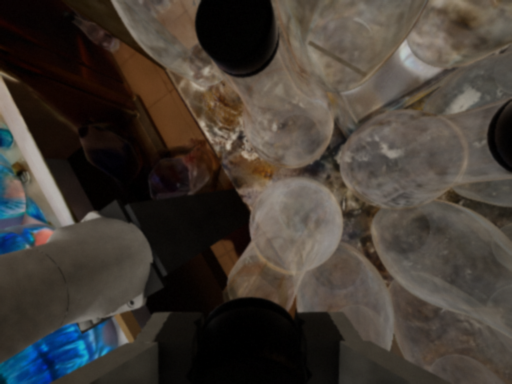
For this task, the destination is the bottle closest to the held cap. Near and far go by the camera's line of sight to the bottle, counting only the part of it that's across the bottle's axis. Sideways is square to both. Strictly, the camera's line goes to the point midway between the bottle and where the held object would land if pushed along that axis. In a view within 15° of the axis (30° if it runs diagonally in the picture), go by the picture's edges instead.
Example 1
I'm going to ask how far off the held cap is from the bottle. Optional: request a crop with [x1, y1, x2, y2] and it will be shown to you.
[170, 224, 330, 384]
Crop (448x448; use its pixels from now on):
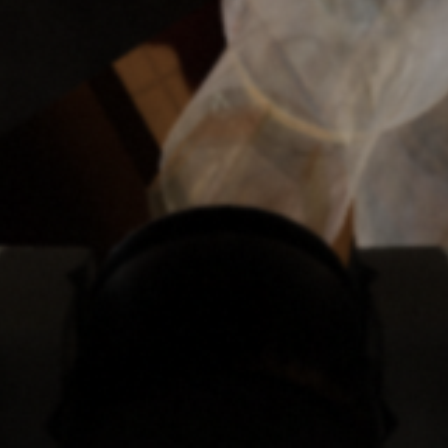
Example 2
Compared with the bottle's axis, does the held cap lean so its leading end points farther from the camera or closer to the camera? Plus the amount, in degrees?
closer, 8 degrees
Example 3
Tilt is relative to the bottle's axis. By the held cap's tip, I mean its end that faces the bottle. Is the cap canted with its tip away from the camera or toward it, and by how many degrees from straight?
Tip toward the camera, 8°
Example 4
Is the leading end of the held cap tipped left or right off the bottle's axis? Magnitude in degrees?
left, 19 degrees
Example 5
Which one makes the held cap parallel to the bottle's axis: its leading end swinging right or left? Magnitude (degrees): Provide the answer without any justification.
right, 19 degrees
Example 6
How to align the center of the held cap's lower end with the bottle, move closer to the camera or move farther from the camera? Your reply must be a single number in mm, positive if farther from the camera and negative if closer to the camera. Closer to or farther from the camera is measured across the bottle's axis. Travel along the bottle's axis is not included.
-0.5
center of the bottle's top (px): (230, 221)
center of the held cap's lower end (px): (222, 311)
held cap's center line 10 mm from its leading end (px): (222, 395)
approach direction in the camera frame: [0.23, -0.06, 0.97]
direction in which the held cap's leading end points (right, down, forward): [-0.02, -0.32, 0.95]
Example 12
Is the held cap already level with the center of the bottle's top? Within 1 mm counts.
no
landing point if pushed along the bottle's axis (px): (254, 238)
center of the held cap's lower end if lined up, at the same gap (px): (194, 290)
